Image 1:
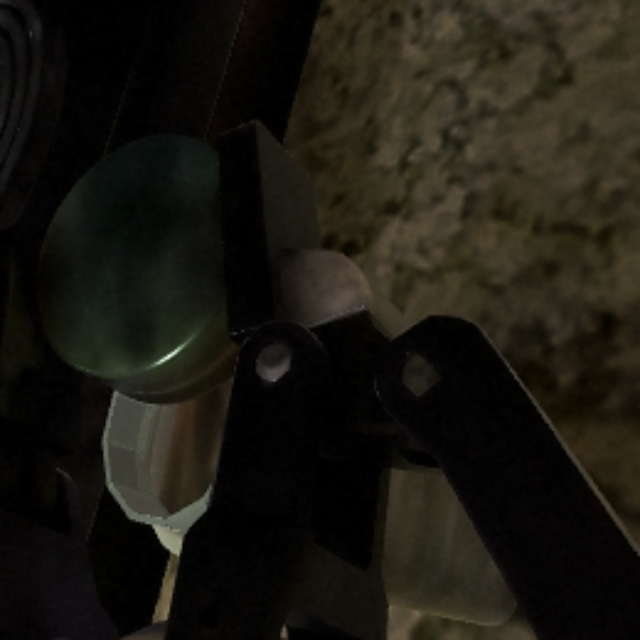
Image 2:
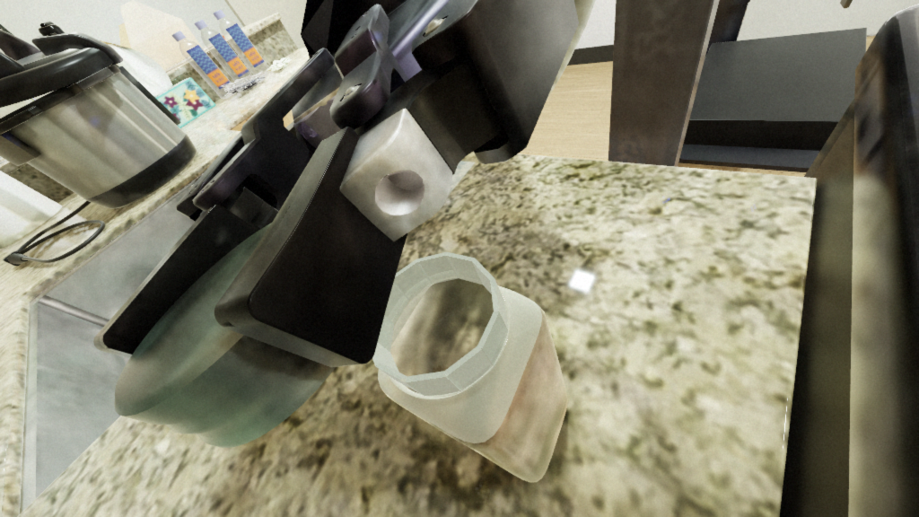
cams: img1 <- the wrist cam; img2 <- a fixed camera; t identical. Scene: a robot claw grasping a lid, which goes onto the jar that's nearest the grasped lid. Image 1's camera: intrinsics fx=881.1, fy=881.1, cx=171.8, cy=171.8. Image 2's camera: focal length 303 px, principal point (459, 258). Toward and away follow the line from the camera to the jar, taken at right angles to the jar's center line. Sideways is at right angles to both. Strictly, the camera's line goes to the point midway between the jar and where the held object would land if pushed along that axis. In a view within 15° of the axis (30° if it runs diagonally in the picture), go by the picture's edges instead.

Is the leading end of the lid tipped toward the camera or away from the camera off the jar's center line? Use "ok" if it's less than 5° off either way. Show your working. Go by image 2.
If it were straight, the lid would be seen about 53° from end-on
It's seen about 65° from end-on
Its back end leans 65 - 53 = 12° away from the camera, so its leading end points toward the camera
So: Toward
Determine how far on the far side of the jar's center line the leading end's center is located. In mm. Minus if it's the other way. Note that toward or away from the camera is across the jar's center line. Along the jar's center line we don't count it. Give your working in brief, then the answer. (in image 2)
Image 2: leading end at (292, 331), jar at (428, 308)
Image 1: leading end at (179, 280), jar at (168, 421)
Let g be the gap along the axis, d the offset away from image 2's camera, and s the offset downward in image 2
s ≈ 24.5 mm
In image 2 it looks 15.1 mm out along the axis: 0.62 g + 0.76 d - 0.18 s = 15.1
In image 1 it looks 6.2 mm out along the axis: 0.74 g - 0.68 d - 0.03 s = 6.2
Solving: g = 18.8 mm, d = 10.3 mm
So: +10.3
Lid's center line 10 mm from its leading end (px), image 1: (149, 261)
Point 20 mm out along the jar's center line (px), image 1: (93, 394)
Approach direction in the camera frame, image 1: [0.69, 0.42, 0.59]
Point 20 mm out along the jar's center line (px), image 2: (394, 264)
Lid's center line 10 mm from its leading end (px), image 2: (252, 306)
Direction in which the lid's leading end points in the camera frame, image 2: [0.47, 0.64, 0.60]
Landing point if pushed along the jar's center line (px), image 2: (343, 362)
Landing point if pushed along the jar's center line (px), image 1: (246, 314)
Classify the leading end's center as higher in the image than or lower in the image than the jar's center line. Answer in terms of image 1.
Higher
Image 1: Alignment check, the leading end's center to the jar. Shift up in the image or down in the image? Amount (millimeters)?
25.0 mm down
